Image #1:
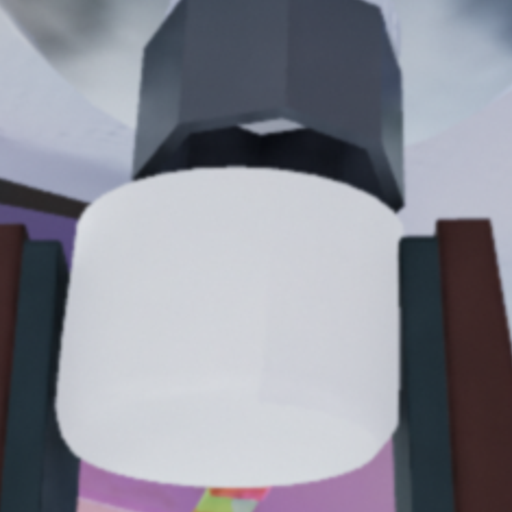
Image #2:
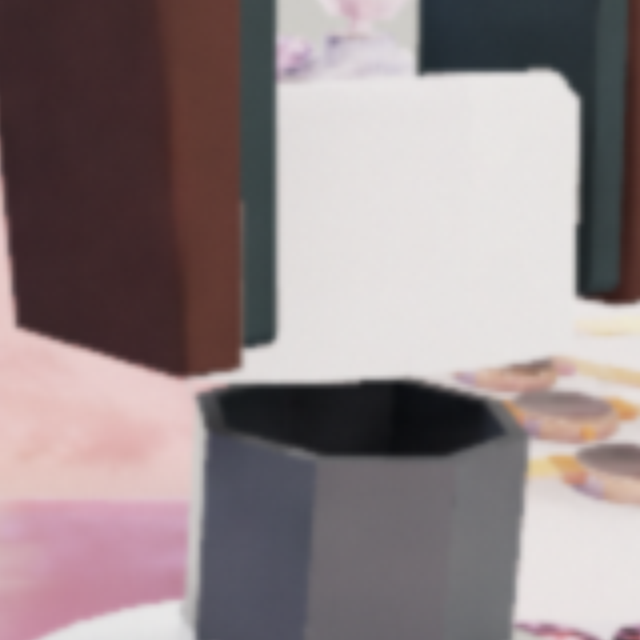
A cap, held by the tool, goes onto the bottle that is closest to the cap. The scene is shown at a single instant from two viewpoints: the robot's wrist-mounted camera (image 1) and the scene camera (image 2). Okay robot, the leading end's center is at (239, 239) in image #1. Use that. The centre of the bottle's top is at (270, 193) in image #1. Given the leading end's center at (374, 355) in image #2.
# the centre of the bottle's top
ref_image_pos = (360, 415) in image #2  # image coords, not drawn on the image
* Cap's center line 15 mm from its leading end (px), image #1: (236, 406)
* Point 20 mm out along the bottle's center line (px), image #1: (262, 397)
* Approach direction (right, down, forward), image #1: [0.04, -0.83, 0.56]
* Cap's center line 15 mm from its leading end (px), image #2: (360, 139)
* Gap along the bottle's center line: 3.5 mm
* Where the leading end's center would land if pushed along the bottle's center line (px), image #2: (370, 403)
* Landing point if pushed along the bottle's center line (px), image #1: (241, 205)
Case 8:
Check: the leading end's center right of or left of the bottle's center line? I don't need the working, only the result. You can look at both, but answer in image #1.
Left
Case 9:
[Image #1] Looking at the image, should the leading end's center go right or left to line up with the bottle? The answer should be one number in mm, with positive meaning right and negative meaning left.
2.4
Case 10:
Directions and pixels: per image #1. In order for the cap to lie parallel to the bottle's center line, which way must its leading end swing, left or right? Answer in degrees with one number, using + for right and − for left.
1.3
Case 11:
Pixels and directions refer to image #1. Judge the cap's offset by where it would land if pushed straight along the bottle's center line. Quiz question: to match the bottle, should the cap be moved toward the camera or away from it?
Toward it
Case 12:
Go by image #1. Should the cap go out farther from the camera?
No
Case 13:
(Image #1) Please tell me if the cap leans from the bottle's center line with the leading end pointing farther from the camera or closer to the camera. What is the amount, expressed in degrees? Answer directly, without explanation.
Closer, 11.0 degrees
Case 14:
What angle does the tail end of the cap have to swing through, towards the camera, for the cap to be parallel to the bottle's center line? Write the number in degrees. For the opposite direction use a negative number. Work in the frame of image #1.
11.0
